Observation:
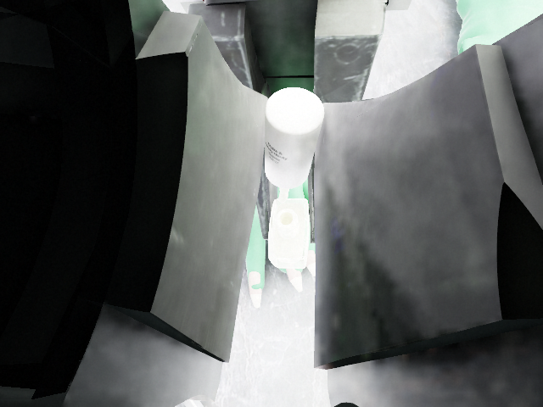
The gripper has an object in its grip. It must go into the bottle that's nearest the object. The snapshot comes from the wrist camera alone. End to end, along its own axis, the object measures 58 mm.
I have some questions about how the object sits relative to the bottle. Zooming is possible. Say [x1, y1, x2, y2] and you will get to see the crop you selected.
[230, 140, 330, 240]
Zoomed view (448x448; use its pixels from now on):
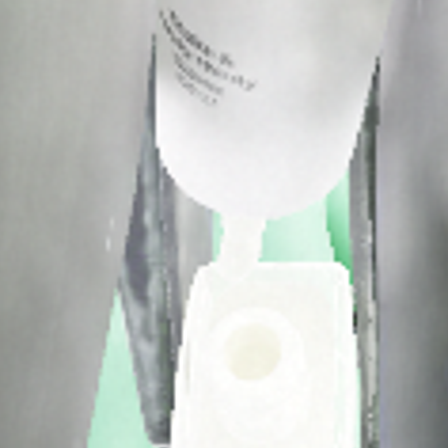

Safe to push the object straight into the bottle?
No. Tilt the object's top 7 degrees left, pivoting on its leading end. Then slide it straight in.
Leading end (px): (236, 272)
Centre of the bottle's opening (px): (251, 350)
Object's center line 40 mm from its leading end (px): (267, 37)
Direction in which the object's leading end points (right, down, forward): [-0.02, 0.40, 0.92]
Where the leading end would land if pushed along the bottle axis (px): (252, 353)
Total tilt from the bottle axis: 8 degrees
